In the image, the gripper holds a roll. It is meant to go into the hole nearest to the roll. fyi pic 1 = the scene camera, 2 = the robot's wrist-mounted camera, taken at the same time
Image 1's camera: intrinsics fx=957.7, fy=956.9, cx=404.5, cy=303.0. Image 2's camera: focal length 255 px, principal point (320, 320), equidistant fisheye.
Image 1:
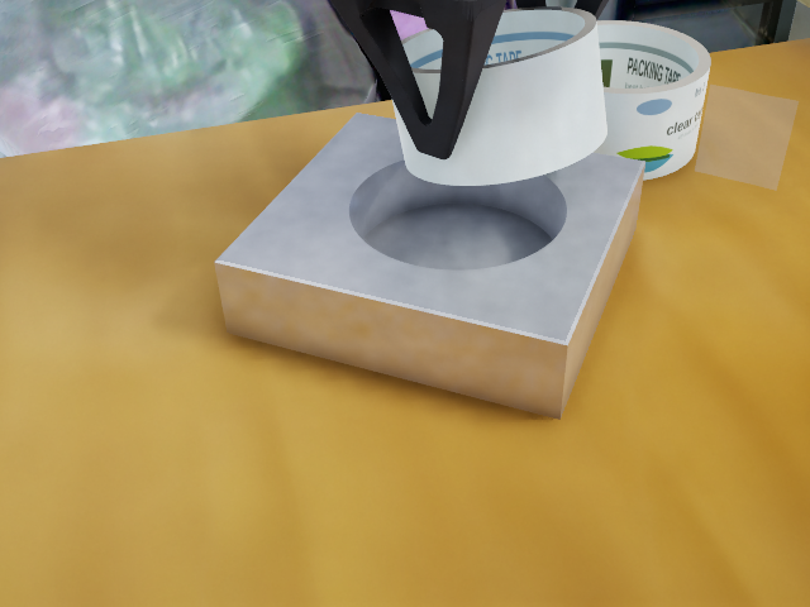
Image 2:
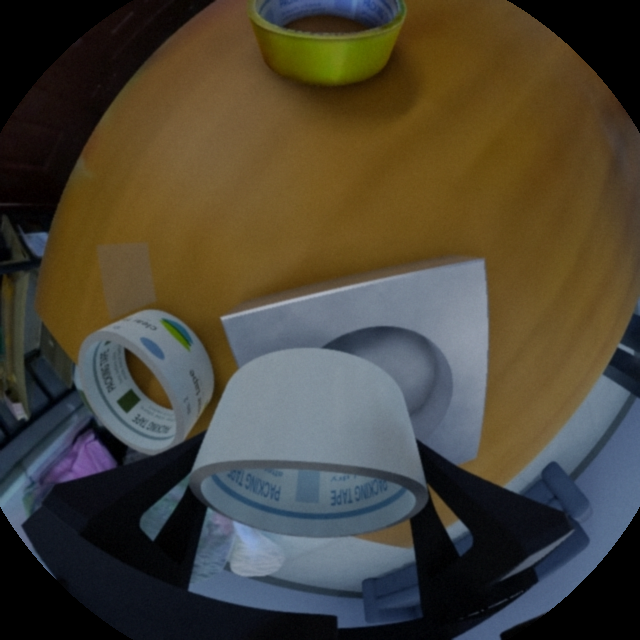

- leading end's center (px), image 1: (504, 143)
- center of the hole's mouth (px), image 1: (457, 205)
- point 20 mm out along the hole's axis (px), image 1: (457, 163)
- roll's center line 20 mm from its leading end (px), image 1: (497, 97)
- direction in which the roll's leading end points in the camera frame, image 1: [0.19, 0.86, 0.48]
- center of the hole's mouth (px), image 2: (375, 407)
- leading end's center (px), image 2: (313, 422)
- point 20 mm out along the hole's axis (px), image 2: (383, 431)
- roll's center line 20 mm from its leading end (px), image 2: (310, 458)
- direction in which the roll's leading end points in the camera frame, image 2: [0.03, -0.48, 0.87]
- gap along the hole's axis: 15 mm
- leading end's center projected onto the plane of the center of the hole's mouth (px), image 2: (313, 404)
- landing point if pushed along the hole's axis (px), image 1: (503, 173)

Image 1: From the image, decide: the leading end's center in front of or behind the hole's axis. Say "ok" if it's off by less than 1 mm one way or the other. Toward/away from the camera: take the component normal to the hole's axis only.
behind

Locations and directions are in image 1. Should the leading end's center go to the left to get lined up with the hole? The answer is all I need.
yes

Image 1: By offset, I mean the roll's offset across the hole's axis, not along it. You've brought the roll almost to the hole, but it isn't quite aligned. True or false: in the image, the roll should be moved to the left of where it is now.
True

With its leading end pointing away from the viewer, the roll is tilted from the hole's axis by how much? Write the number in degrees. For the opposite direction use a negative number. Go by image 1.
-8

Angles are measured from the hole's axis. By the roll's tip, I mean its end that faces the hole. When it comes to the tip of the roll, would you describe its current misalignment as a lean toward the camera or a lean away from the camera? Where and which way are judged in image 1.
Toward

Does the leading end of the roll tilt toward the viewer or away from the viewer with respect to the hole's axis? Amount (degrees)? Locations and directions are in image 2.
13 degrees toward

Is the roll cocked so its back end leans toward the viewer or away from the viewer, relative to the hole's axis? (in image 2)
away

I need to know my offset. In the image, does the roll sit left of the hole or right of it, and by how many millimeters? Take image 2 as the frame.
Left of it, 31 mm
